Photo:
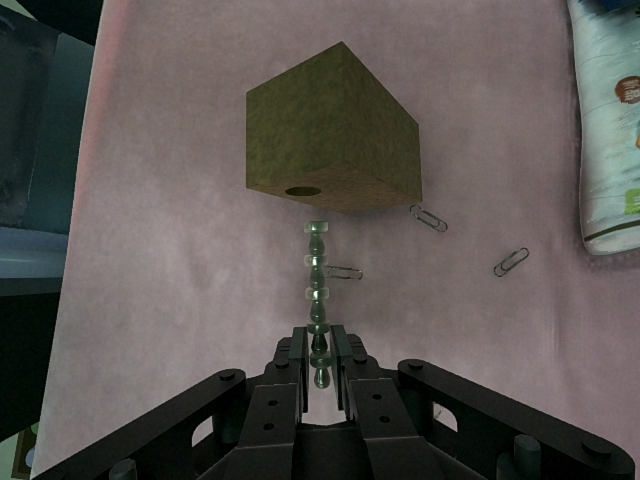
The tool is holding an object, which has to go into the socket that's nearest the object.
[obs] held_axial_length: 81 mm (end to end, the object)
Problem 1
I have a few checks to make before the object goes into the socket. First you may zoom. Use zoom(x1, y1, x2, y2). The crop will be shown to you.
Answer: zoom(270, 130, 460, 320)
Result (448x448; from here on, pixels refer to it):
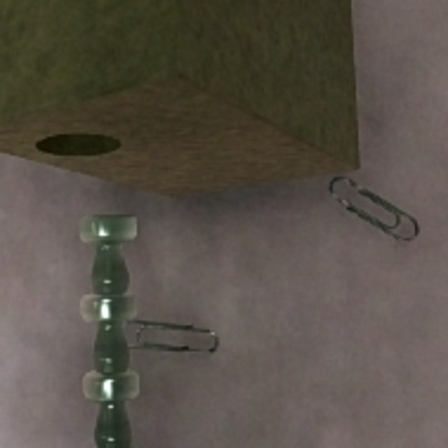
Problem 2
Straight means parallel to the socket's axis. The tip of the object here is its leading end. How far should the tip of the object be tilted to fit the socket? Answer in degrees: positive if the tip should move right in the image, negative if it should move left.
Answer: +2°
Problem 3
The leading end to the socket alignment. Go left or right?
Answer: Left
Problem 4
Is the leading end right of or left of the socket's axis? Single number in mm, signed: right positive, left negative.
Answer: +5.6
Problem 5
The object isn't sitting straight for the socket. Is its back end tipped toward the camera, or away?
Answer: Away
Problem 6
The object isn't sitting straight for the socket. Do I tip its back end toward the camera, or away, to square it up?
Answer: Toward
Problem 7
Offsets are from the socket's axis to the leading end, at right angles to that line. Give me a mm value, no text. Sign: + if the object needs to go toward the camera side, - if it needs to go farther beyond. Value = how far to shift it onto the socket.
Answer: 3.6
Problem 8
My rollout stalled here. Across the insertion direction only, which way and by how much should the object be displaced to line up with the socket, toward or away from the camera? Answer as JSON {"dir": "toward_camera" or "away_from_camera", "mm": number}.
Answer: {"dir": "toward_camera", "mm": 3.6}
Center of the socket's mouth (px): (78, 145)
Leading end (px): (107, 215)
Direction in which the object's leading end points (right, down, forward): [-0.04, -1.00, -0.04]
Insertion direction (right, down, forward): [-0.02, -0.99, 0.11]
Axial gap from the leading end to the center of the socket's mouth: 13.7 mm
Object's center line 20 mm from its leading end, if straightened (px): (108, 313)
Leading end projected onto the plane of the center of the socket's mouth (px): (106, 149)
